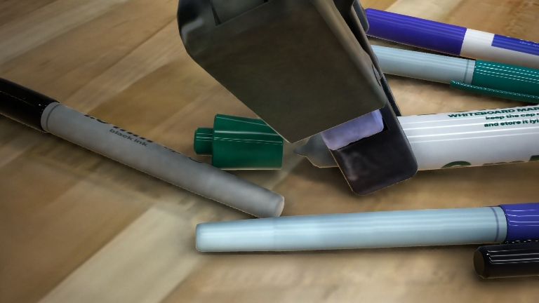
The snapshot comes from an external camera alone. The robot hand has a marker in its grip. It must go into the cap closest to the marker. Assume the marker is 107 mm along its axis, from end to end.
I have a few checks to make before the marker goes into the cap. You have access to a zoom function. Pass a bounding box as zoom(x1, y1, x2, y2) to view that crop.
zoom(230, 110, 340, 220)
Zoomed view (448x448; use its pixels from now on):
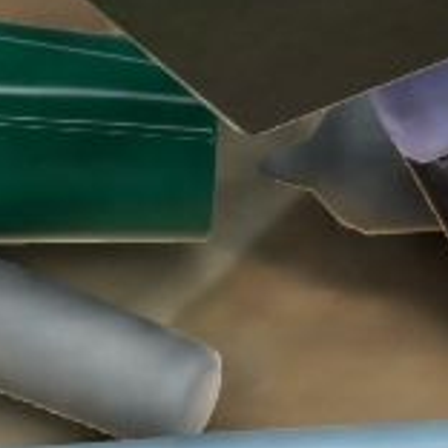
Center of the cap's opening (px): (214, 144)
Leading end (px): (259, 168)
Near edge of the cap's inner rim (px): (215, 143)
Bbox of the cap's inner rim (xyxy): [209, 56, 218, 232]
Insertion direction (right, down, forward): [-1.00, -0.05, 0.00]
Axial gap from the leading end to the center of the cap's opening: 3.7 mm
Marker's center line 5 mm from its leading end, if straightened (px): (321, 171)
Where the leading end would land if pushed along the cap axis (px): (212, 165)
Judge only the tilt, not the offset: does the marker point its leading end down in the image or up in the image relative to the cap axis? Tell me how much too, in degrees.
Down, 7°
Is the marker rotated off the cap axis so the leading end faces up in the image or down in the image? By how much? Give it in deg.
Down, 7°
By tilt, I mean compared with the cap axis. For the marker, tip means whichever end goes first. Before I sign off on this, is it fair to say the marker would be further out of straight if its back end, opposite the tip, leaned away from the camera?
No
